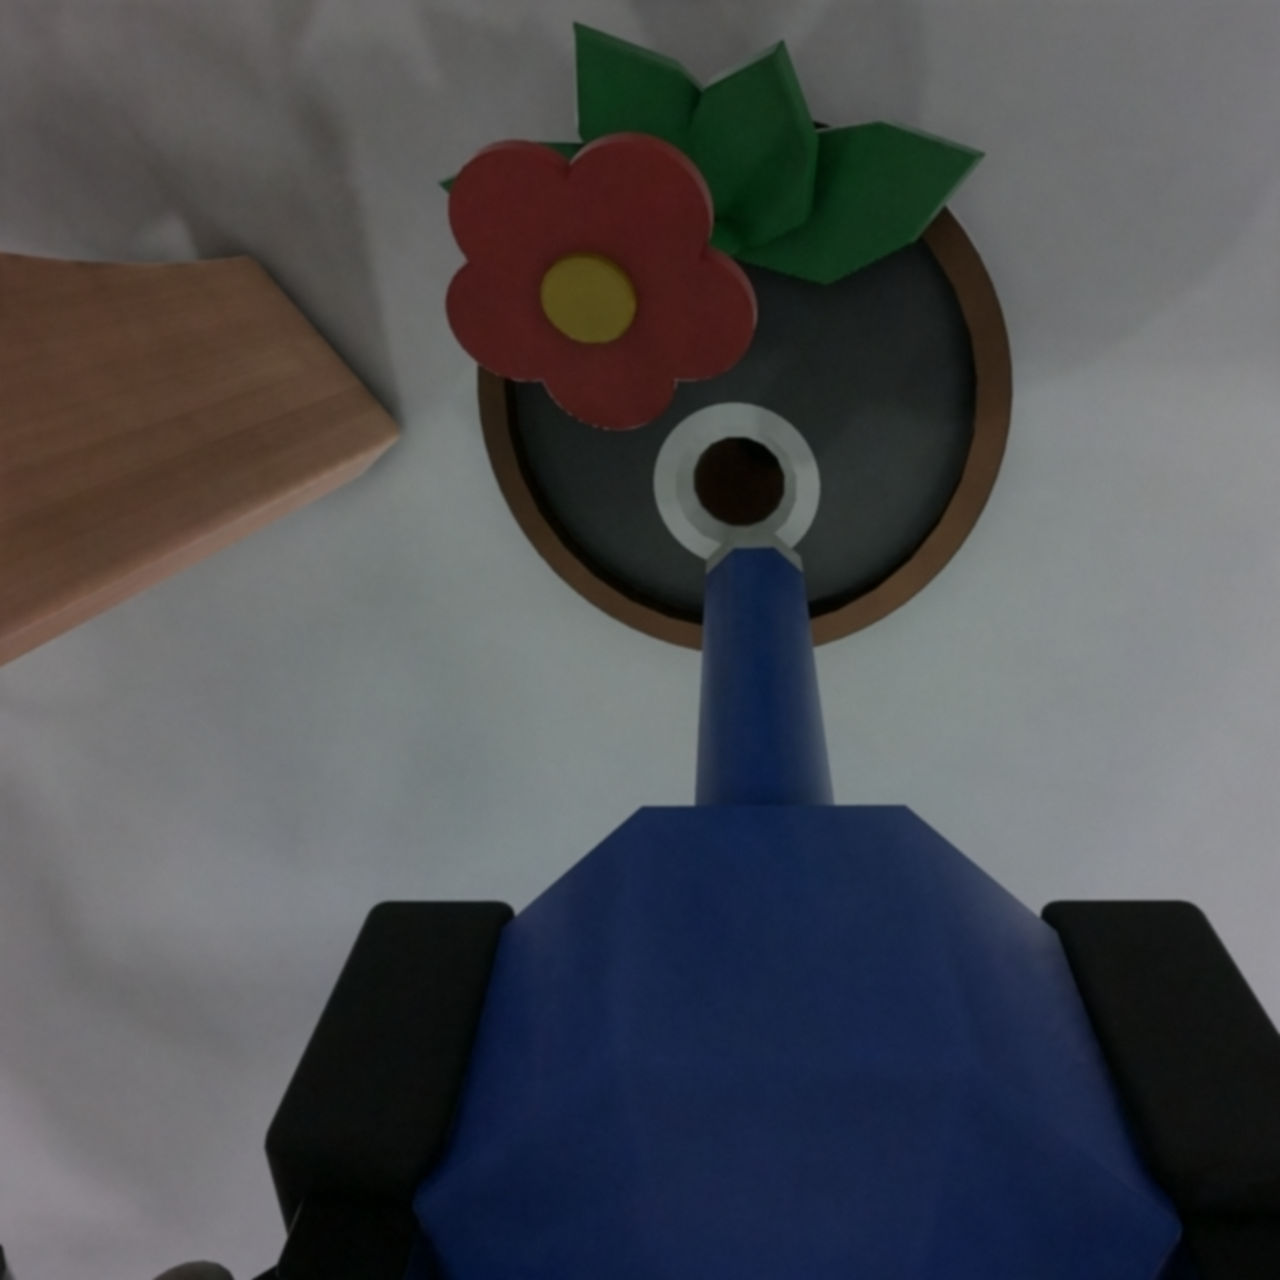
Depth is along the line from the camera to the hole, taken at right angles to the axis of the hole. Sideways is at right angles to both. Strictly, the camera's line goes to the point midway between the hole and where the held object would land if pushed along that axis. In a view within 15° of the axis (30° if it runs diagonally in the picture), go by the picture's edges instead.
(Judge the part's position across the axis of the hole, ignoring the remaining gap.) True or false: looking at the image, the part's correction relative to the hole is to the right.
False
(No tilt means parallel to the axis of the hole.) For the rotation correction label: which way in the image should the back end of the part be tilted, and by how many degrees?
Left, 11°
